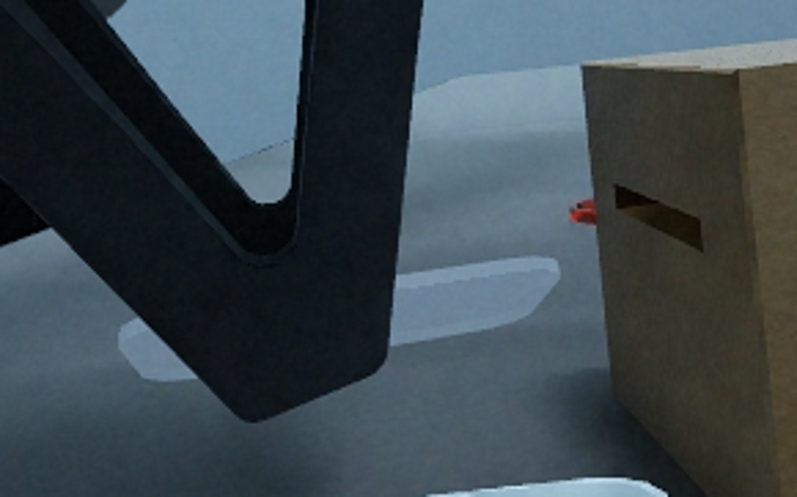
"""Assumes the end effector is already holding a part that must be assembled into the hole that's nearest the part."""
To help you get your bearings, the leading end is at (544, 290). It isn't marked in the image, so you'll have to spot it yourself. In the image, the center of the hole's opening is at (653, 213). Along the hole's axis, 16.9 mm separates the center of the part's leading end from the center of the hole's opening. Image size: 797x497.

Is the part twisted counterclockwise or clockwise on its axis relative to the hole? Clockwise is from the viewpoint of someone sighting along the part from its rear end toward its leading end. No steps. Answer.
Counterclockwise
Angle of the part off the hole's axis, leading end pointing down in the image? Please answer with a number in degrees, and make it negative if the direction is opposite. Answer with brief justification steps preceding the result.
Leading end at (544, 290)
30 mm back along its center line: (292, 330)
If it were straight, that would be at (293, 335)
The difference has a component of 4.8 px up in the image
At about 9.06 px/mm, that's 4.8 / 9.06 = 0.5 mm
Its rear end leans asin(0.5 / 30) = 1° that way, so its leading end points down in the image
Answer: 1
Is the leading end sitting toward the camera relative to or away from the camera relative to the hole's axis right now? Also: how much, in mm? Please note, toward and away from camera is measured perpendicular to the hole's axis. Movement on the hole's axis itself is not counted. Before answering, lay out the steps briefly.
Leading end at (544, 290), hole at (653, 213)
Gap along the axis ≈ 16.9 mm
Pushed straight in, it lands at (670, 267)
Its miss has a component of 7.5 px toward the camera
Scale that way ≈ 2.44 px/mm
Offset = 7.5 / 2.44 = 3.1 mm
Answer: 3.1 mm toward
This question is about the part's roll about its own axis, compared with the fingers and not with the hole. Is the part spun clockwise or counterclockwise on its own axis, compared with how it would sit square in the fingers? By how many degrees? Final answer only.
27° counterclockwise
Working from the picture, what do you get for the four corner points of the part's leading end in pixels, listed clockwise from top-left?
(564, 256), (567, 269), (526, 318), (524, 307)
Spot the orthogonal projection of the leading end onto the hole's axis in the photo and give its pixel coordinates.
(531, 233)
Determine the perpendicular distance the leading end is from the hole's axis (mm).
7.8
